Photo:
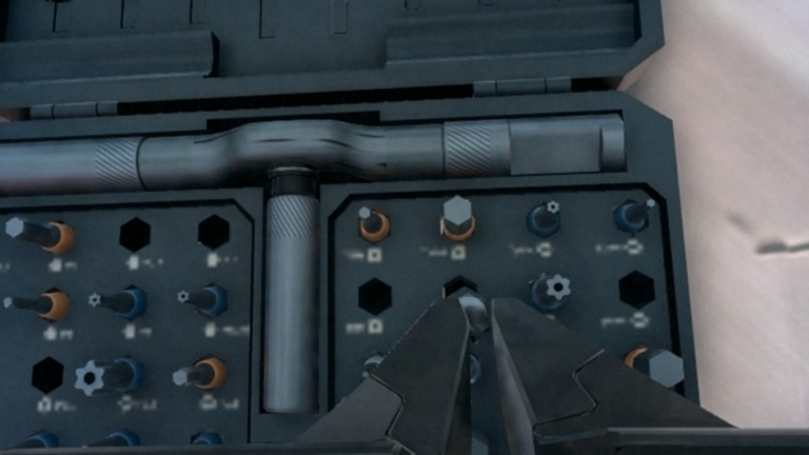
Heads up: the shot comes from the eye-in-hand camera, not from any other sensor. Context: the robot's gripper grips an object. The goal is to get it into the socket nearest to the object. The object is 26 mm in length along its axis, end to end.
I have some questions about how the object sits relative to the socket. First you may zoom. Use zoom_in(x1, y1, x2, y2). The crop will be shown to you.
zoom_in(400, 250, 550, 400)
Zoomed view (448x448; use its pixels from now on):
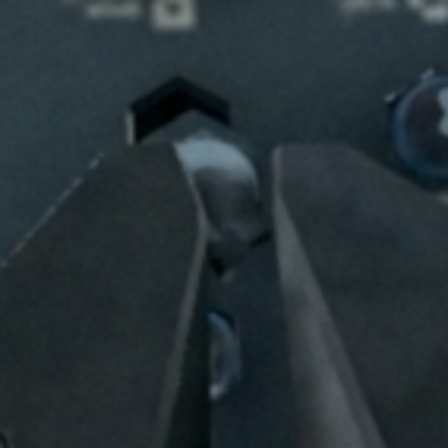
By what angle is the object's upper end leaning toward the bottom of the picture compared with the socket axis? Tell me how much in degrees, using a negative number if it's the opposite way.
12.0
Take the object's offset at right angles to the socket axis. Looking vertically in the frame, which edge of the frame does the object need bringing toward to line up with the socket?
The top edge
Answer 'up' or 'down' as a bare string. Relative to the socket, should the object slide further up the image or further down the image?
up
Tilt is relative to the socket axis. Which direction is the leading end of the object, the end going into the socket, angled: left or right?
left
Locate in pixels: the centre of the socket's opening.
(180, 132)
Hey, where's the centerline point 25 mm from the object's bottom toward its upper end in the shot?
(229, 245)
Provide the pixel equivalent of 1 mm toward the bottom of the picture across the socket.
14.3
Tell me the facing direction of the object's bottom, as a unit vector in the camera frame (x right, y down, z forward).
[0.02, -0.04, 1.00]
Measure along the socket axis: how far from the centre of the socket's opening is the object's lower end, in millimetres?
Hard to tell when looking along the axis: roughly 7 to 21 mm. A look from the side would help.
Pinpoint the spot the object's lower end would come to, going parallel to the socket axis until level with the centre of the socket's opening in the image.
(192, 176)
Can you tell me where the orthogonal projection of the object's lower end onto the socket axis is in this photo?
(180, 117)
